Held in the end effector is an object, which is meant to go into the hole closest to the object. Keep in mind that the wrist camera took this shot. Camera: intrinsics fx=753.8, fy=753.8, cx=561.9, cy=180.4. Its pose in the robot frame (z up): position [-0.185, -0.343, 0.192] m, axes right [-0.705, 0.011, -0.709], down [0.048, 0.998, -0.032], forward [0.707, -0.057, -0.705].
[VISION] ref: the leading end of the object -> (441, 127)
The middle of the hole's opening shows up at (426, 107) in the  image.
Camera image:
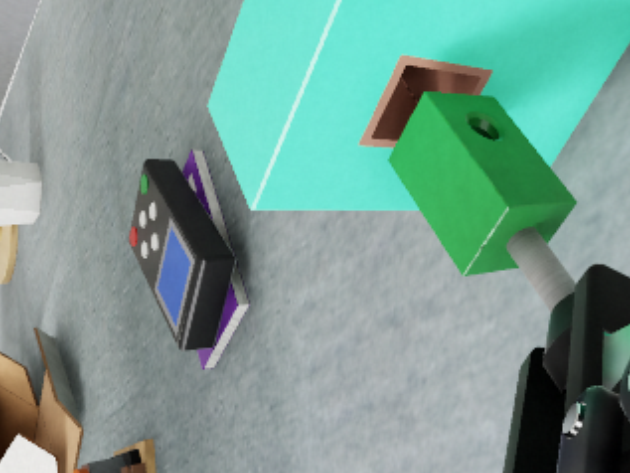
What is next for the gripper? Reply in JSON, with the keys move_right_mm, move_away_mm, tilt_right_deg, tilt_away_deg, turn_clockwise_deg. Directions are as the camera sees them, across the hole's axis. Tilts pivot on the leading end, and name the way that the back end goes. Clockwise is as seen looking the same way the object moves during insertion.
{"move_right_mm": -0.2, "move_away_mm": 0.2, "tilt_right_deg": -2, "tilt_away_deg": -5, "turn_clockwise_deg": 0}
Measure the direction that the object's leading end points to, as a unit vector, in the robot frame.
[0.69, -0.72, 0.08]
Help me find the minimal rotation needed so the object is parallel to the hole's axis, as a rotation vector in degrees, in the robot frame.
[3, 3, 2]
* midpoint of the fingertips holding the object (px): (600, 332)
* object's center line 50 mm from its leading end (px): (550, 279)
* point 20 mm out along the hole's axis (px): (461, 158)
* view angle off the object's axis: 53.2°
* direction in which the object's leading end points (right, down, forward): [-0.55, -0.69, 0.47]
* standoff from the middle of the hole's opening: 8.5 mm
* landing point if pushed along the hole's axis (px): (427, 106)
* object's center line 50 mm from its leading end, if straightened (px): (540, 276)
